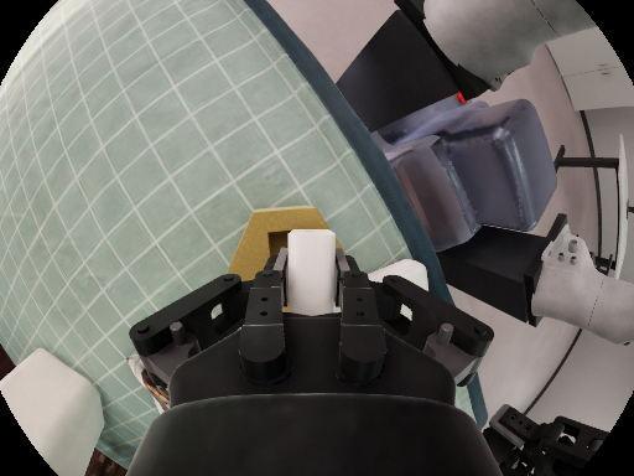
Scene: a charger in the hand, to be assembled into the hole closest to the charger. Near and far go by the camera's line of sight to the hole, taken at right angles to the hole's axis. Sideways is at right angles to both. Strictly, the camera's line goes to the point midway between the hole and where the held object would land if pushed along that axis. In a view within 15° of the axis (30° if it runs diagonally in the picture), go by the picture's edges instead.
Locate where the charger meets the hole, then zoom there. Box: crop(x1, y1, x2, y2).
crop(250, 210, 380, 340)
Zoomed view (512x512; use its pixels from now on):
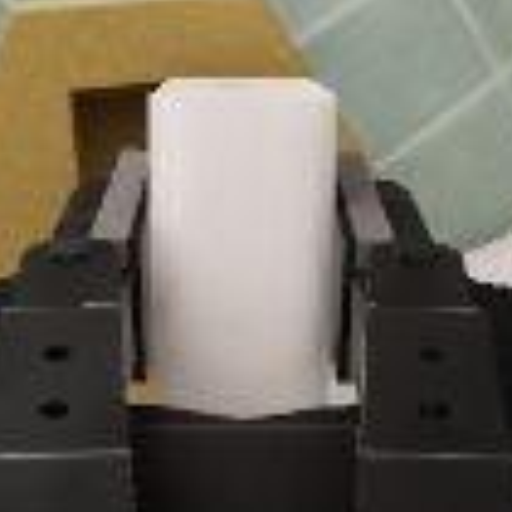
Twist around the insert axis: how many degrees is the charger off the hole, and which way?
4°, clockwise
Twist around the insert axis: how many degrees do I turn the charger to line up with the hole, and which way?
4°, counterclockwise
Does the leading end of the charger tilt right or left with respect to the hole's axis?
right
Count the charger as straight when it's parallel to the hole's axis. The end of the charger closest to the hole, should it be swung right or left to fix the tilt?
It should be swung left.
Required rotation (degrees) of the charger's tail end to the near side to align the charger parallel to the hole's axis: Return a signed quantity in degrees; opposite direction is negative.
-10
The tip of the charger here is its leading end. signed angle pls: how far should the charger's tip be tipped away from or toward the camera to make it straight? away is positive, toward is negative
-10°
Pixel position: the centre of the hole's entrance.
(154, 214)
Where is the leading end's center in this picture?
(241, 210)
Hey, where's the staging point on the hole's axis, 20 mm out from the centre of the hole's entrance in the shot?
(167, 245)
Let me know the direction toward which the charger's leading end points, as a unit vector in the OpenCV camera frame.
[-0.02, -0.09, 1.00]
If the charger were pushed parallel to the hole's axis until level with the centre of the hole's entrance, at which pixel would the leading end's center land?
(229, 194)
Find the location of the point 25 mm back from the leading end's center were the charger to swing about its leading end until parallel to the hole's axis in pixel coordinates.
(273, 251)
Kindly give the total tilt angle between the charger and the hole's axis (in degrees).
13°
